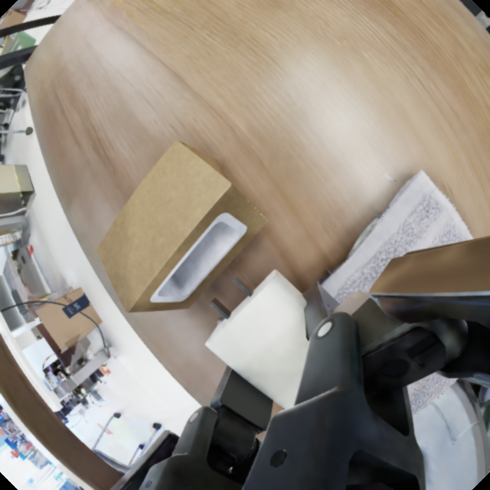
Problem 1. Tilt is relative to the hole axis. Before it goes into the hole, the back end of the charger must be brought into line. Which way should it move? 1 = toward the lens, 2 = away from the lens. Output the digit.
1
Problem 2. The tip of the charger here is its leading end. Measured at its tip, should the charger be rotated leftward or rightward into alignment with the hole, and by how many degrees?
Rightward, 5.5°
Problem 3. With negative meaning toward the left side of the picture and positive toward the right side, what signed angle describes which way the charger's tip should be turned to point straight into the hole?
+5.5°
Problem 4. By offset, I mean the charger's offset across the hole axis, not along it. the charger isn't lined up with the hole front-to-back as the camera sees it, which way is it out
back, away from the camera
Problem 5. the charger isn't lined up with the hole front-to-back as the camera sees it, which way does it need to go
forward, toward the camera
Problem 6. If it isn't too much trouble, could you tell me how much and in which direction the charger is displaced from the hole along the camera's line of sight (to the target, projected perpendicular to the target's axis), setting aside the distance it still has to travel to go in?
1.7 mm away from the camera
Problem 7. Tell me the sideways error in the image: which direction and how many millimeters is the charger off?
Right, 0.7 mm
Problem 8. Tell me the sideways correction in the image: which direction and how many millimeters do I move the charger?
Left, 0.7 mm
